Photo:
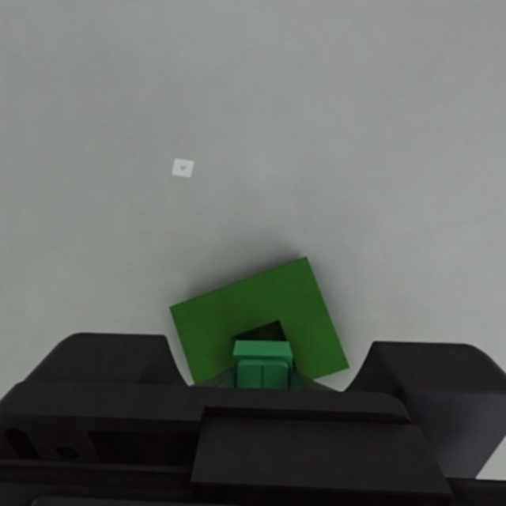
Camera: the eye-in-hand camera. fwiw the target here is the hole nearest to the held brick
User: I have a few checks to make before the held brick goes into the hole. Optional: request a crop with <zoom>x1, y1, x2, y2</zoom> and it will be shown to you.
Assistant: <zoom>200, 280, 330, 410</zoom>
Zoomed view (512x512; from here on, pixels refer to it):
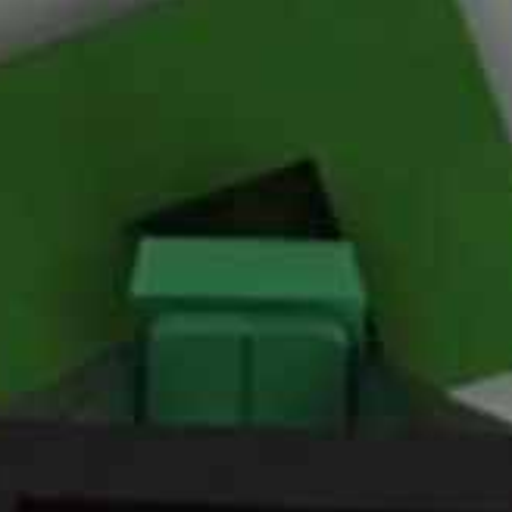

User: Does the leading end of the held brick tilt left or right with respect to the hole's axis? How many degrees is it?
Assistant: Left, 7°

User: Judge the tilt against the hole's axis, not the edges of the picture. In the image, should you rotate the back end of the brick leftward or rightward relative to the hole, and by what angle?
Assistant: Leftward, 7°

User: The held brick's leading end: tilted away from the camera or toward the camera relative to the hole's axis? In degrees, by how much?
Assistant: Toward, 6°

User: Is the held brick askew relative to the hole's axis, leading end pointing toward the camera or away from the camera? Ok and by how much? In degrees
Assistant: Toward, 6°

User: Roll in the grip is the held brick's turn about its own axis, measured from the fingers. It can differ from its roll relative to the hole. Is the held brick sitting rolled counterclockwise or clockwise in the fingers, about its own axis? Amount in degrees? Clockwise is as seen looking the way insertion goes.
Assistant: 0°

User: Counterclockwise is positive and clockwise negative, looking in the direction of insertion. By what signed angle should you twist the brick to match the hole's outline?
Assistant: +22°

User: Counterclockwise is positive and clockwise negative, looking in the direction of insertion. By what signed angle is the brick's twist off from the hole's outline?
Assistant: -22°

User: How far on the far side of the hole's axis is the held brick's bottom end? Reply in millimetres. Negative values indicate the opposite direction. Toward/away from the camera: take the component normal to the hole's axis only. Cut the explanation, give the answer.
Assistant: 3.4

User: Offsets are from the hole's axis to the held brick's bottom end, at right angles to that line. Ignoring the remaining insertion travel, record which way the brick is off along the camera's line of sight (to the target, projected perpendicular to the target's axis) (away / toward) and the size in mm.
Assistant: Away, 3.4 mm

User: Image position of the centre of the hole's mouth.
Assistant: (249, 291)

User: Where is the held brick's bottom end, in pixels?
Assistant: (244, 338)

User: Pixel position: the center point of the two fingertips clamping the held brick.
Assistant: (239, 369)

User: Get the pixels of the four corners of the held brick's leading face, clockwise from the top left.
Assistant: (142, 236), (350, 241), (345, 440), (140, 434)

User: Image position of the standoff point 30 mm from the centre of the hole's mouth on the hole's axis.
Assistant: (233, 361)

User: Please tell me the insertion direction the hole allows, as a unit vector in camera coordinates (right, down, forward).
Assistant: [0.11, 0.06, 0.99]

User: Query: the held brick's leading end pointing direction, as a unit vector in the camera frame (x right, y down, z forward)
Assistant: [0.03, -0.07, 1.00]

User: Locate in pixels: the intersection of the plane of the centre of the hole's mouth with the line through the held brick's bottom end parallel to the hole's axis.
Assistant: (249, 313)
